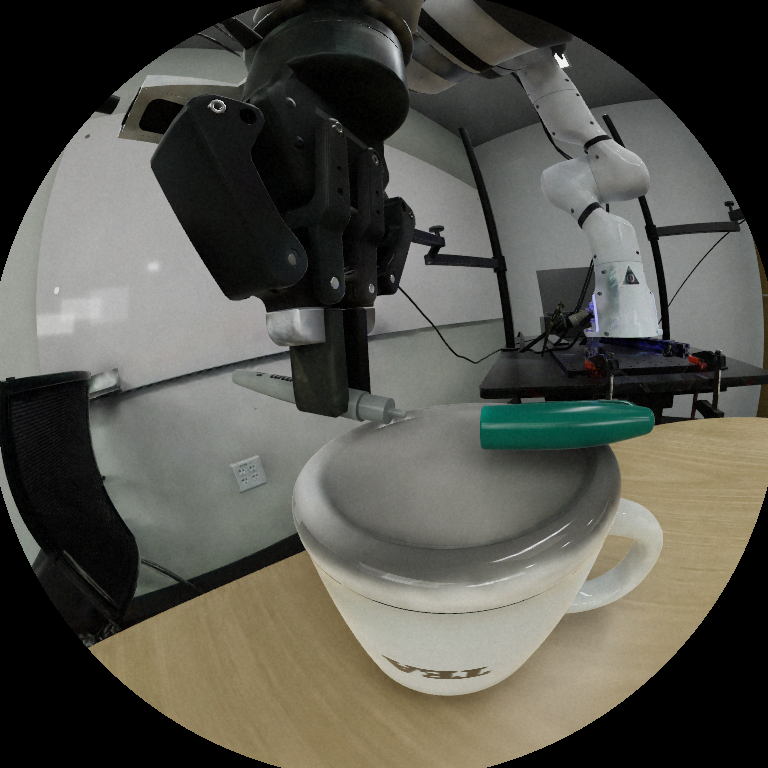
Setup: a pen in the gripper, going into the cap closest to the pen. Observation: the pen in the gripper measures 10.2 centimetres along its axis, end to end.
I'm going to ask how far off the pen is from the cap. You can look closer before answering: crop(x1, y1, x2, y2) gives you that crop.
crop(300, 310, 530, 540)
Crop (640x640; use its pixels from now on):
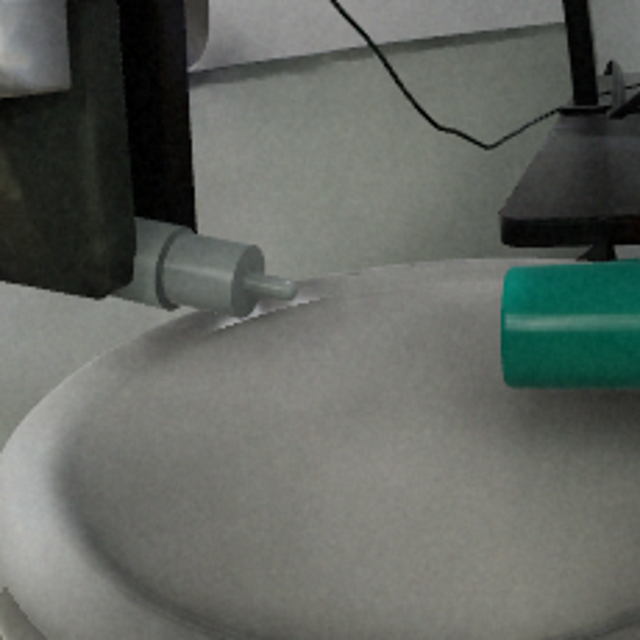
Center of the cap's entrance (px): (509, 327)
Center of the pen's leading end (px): (297, 292)
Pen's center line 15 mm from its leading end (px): (190, 269)
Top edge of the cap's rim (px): (509, 273)
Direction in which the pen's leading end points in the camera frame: [0.88, 0.15, -0.44]
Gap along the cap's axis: 0.027 m
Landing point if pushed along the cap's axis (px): (517, 289)
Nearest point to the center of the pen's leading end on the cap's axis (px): (273, 325)
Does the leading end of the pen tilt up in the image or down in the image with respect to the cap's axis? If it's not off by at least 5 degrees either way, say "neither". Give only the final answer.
Down
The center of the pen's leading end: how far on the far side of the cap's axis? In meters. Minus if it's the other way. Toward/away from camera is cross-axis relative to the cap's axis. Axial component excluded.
0.007
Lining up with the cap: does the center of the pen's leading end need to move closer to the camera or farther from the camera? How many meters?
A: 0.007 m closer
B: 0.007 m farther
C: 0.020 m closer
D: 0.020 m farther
A
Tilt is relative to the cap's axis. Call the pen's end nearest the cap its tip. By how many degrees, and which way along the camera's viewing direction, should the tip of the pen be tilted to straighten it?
3.0° toward the camera
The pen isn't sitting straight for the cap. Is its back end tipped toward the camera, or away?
Toward
